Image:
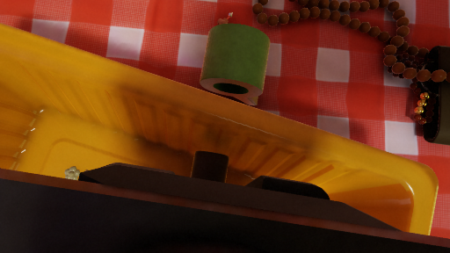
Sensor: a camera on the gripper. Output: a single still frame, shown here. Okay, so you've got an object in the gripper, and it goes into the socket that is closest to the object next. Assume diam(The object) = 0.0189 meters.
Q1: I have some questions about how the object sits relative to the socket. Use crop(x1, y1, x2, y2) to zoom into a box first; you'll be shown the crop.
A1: crop(120, 40, 300, 220)
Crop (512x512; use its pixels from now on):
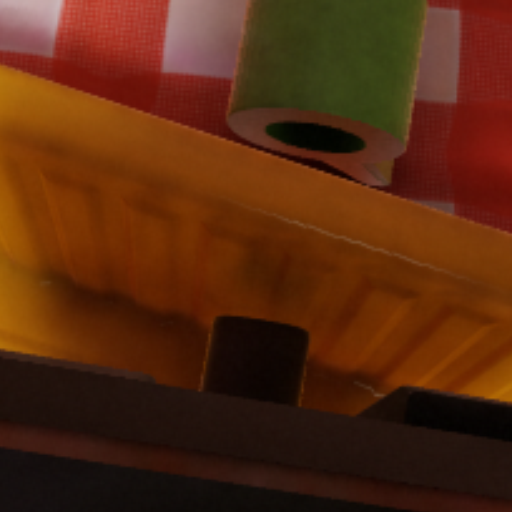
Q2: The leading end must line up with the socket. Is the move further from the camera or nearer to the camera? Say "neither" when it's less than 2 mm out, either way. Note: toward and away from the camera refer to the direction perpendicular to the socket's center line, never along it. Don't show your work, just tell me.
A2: further
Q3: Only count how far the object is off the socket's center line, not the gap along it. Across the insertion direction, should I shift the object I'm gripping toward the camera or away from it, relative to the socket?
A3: I should shift it away from the camera.
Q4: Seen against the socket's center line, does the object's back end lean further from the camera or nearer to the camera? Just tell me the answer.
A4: nearer
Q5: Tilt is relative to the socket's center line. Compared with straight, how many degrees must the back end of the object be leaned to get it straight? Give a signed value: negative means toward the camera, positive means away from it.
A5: +4°
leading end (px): [262, 322]
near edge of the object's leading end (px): [262, 318]
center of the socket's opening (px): [315, 138]
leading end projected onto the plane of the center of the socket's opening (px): [295, 126]
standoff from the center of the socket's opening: 38.6 mm
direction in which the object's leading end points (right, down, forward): [0.16, -0.97, 0.17]
